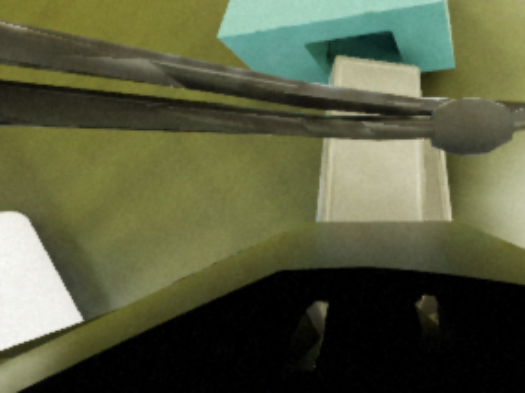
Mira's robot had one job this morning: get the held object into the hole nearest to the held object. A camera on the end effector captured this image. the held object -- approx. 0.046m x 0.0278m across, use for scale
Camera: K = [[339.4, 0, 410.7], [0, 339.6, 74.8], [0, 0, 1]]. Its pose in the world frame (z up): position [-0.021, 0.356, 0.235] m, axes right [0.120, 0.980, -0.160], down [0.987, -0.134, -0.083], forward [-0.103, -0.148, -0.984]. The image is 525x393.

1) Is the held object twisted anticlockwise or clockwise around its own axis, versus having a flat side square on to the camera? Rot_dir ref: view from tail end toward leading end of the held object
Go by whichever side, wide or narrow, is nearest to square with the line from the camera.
Clockwise
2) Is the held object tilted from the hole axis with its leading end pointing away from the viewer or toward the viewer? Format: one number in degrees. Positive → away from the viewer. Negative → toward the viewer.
-6.1
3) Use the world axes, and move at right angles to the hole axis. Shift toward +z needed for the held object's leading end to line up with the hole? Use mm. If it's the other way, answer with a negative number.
8
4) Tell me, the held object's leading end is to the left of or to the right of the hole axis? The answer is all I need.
Right
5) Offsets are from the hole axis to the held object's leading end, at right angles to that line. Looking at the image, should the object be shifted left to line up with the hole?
Yes
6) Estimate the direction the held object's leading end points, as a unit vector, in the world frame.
[-0.93, 0.02, -0.36]
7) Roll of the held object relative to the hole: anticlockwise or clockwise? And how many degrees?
29.7° clockwise
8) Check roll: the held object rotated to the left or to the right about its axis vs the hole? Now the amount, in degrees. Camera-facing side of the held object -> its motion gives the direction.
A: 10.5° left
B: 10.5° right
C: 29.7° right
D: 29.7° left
C
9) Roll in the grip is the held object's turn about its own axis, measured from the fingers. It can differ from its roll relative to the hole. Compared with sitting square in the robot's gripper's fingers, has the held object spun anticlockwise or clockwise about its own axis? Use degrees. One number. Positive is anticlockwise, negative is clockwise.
-13.2
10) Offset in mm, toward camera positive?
-6 mm
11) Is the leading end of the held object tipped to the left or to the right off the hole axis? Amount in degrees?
0.7° left
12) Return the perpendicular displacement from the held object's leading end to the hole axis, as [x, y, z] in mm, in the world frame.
[-4.4, -7.5, 8.4]
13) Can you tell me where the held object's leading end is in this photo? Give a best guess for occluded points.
[373, 71]
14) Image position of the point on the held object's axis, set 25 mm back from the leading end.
[372, 113]
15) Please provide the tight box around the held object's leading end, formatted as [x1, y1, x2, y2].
[329, 54, 419, 86]
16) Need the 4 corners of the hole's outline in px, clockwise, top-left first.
[302, 44], [391, 30], [403, 63], [325, 74]
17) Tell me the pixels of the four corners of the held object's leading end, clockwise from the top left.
[335, 54], [419, 65], [404, 86], [329, 77]
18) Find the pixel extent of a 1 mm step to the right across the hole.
1.8
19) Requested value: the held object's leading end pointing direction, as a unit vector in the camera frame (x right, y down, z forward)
[-0.03, -0.89, 0.45]
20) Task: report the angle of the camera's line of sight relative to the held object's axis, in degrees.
62.6
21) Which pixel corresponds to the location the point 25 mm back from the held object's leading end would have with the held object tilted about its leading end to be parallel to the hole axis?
[372, 111]
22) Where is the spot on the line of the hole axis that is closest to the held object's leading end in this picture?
[355, 64]
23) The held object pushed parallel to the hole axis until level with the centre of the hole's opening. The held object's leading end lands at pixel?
[373, 61]
